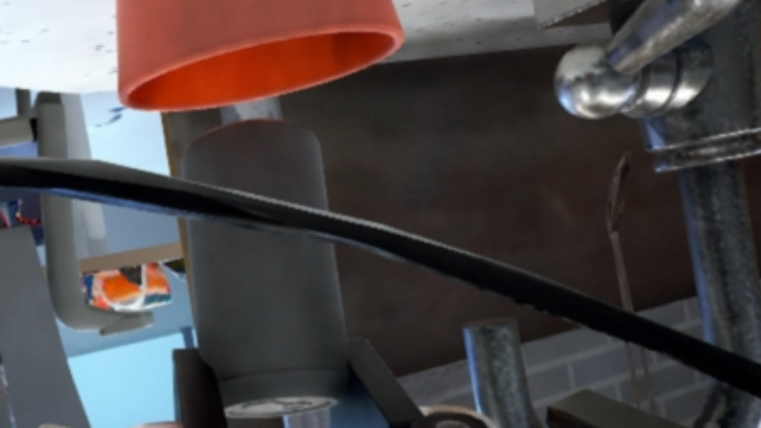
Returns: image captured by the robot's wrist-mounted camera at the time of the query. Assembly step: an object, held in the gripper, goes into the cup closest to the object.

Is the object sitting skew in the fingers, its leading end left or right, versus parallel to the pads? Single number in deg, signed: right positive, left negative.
0
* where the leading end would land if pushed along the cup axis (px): (236, 80)
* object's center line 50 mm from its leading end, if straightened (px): (292, 388)
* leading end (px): (248, 147)
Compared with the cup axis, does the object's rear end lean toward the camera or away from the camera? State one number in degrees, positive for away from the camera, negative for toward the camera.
-20
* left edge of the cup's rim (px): (129, 103)
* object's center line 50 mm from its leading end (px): (276, 390)
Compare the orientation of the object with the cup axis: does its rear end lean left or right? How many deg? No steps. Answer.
left, 3°
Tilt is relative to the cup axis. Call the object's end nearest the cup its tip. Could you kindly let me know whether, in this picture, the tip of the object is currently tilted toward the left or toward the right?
The tip is tilted toward the right.
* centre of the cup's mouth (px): (259, 75)
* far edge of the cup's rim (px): (261, 97)
